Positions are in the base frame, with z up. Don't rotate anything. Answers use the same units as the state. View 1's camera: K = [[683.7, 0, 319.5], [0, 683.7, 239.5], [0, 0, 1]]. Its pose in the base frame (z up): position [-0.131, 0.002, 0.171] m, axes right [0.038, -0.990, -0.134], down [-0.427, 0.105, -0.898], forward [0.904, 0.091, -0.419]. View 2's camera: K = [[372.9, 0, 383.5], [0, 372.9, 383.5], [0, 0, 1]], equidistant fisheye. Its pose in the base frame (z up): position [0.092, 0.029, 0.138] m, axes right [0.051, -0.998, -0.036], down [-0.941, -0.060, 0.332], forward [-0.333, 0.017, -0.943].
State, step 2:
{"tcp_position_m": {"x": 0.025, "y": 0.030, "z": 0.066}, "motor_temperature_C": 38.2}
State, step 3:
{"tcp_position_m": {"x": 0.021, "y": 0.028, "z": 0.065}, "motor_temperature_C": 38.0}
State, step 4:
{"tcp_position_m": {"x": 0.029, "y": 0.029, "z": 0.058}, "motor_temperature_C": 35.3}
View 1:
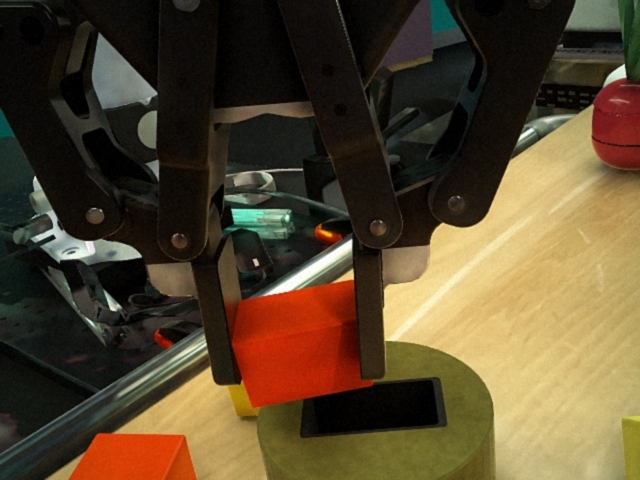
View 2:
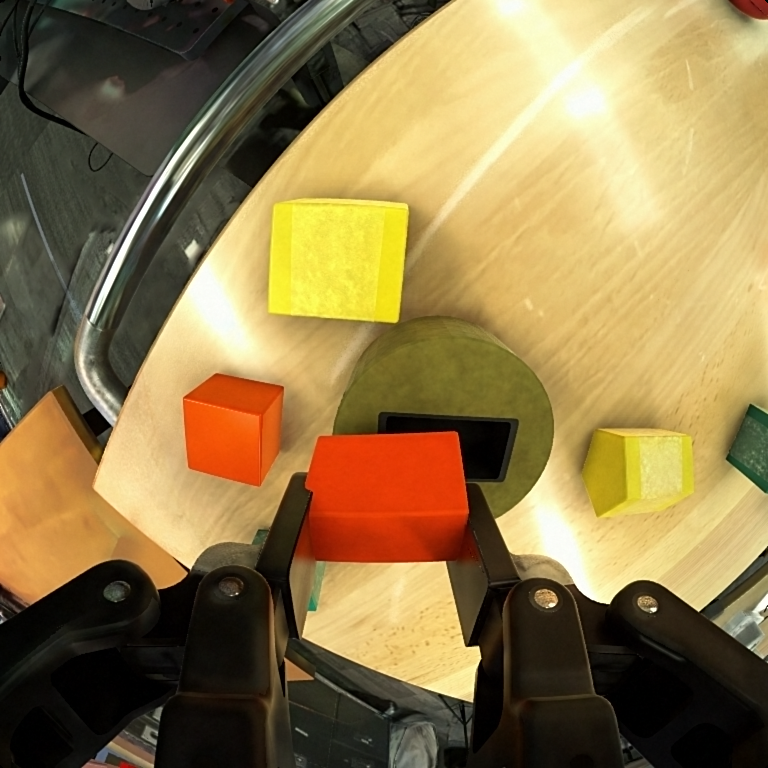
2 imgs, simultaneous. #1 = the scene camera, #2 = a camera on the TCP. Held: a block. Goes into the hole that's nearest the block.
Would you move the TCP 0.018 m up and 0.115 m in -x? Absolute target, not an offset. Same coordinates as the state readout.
{"x": -0.086, "y": 0.029, "z": 0.076}
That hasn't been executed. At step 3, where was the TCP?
{"x": 0.021, "y": 0.028, "z": 0.065}
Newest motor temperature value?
35.3 C
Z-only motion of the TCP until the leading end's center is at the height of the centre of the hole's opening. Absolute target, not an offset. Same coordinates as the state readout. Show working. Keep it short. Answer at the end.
Now at {"x": 0.029, "y": 0.029, "z": 0.058}
Move by {"x": 0.000, "y": 0.000, "z": -0.012}
x: 0.029 + 0.000 = 0.029
y: 0.029 + 0.000 = 0.029
z: 0.058 - 0.012 = 0.046
So: {"x": 0.029, "y": 0.029, "z": 0.046}
